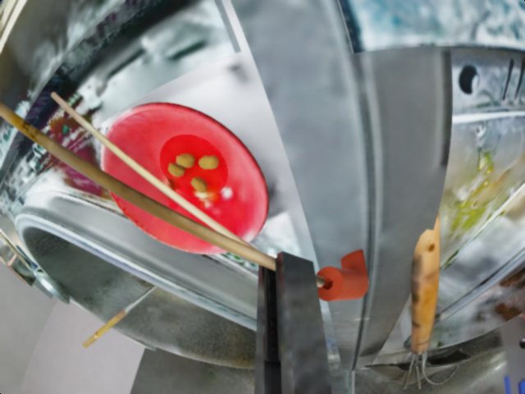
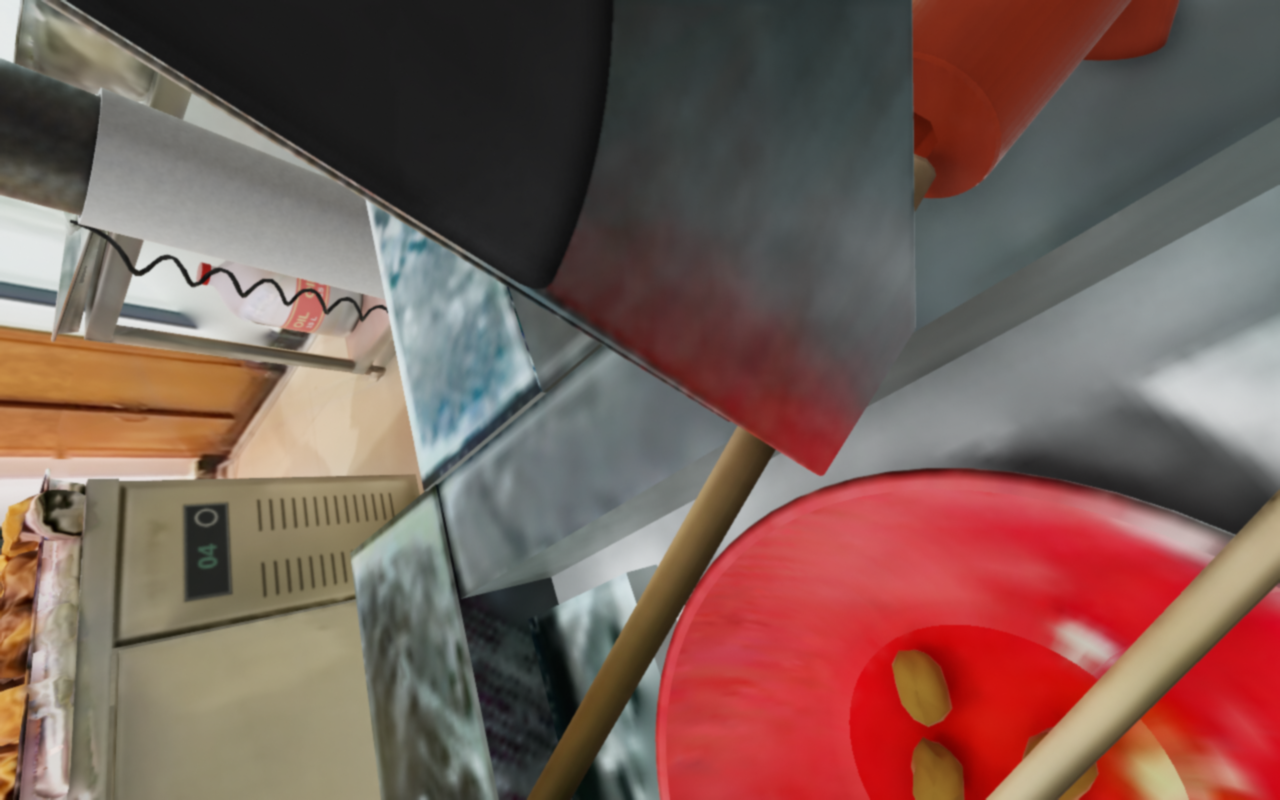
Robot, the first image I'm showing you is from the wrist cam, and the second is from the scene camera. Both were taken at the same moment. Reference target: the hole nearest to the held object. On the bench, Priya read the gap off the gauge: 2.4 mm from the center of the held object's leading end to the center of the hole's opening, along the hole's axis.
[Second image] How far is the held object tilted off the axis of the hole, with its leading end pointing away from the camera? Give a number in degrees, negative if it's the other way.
-10
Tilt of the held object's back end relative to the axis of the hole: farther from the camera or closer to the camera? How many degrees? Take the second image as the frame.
10° farther
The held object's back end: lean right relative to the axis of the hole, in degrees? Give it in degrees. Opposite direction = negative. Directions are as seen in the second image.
11
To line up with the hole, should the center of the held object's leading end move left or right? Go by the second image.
Left
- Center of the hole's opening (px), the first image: [327, 283]
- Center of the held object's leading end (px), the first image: [321, 282]
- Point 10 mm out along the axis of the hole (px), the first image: [318, 283]
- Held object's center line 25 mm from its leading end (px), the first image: [293, 271]
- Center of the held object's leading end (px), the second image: [914, 162]
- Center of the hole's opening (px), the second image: [908, 134]
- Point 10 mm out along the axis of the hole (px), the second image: [861, 192]
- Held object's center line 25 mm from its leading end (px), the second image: [816, 332]
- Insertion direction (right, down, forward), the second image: [0.64, -0.77, 0.03]
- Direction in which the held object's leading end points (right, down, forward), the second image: [0.47, -0.87, -0.12]
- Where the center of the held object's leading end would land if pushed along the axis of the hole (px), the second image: [926, 148]
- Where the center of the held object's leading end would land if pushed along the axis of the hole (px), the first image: [323, 282]
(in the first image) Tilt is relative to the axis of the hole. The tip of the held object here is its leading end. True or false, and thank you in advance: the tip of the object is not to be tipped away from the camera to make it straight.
False
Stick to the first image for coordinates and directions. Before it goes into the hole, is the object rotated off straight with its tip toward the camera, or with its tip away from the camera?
It's rotated with its tip toward the camera.
